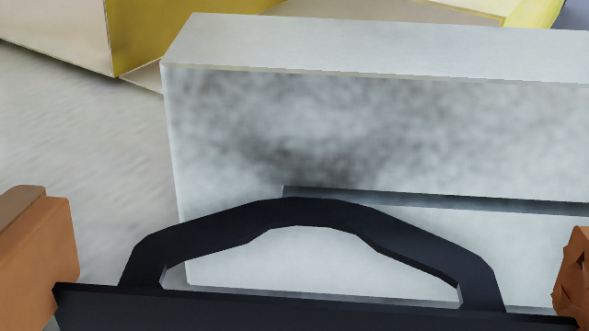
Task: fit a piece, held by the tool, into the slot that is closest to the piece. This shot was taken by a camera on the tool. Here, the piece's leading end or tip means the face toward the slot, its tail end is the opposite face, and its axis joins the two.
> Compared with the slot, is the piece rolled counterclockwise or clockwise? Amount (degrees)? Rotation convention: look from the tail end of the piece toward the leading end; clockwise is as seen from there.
0 deg
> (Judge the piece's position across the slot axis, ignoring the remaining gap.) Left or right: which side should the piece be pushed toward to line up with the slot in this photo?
right
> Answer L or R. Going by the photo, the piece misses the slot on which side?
L
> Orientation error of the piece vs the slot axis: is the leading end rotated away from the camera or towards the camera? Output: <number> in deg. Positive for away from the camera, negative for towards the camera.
-2
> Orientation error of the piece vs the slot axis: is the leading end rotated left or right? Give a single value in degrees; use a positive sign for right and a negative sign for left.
+1
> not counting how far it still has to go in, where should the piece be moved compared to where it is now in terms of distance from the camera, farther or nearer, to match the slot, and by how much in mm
farther, 4.1 mm
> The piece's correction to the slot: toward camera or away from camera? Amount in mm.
Away from camera, 4.1 mm.
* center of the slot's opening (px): (441, 201)
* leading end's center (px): (314, 201)
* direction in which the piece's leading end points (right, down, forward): [0.07, -0.60, 0.80]
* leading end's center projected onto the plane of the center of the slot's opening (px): (314, 195)
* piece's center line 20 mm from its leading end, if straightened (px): (310, 298)
